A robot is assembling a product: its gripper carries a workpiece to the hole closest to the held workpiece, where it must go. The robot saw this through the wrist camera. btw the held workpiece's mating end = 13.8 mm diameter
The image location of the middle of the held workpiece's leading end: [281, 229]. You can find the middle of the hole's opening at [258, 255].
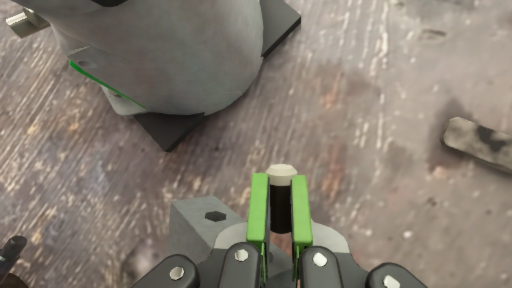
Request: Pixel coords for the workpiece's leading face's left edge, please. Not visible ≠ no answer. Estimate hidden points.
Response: [266, 228]
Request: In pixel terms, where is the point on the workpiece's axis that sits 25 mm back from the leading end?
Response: [281, 176]
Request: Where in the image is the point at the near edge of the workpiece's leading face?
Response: [280, 236]
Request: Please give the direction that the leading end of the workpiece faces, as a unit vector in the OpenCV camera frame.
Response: [0.01, 0.99, 0.15]
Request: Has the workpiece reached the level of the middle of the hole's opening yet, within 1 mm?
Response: No
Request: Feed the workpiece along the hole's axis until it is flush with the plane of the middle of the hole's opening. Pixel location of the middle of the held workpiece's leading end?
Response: [275, 263]
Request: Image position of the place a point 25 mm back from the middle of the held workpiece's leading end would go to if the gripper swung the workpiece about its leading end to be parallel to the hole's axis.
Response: [289, 177]
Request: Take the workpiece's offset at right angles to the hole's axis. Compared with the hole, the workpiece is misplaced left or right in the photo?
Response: Right
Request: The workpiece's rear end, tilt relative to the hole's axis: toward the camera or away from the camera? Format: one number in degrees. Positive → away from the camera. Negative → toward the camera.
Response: 1
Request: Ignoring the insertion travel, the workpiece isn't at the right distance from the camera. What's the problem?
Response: It's too close to the camera.
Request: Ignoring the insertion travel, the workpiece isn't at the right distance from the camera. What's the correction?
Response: Move it farther from the camera.
